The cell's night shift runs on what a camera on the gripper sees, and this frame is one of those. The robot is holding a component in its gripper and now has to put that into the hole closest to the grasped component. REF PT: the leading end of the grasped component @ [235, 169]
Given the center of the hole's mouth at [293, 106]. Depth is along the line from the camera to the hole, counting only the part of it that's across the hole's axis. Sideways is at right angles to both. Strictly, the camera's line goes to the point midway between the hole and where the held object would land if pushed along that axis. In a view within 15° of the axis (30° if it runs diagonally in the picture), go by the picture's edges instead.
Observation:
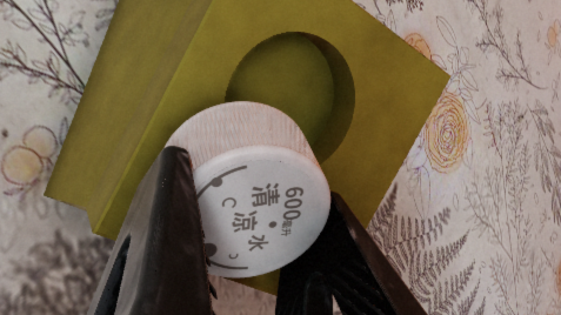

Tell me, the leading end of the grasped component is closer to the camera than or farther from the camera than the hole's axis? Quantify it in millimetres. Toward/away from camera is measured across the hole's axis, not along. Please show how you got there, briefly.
Leading end at [235, 169], hole at [293, 106]
Gap along the axis ≈ 6.0 mm
Pushed straight in, it lands at [225, 161]
Its miss has a component of 31.5 px closer to the camera
Scale that way ≈ 4.41 px/mm
Offset = 31.5 / 4.41 = 7.1 mm
Final answer: Closer, 7.1 mm
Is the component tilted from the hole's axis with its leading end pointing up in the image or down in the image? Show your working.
Leading end at [235, 169]
10 mm back along its center line: [246, 201]
If it were straight, that would be at [255, 186]
The difference has a component of 17.8 px down in the image
At about 5.69 px/mm, that's 17.8 / 5.69 = 3.1 mm
Its rear end leans asin(3.1 / 10) = 18° that way, so its leading end points up in the image
Final answer: Up
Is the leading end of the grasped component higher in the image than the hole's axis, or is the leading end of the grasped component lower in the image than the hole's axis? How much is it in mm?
Lower, 16.5 mm
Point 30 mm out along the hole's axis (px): [378, 140]
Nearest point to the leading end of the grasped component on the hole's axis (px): [306, 112]
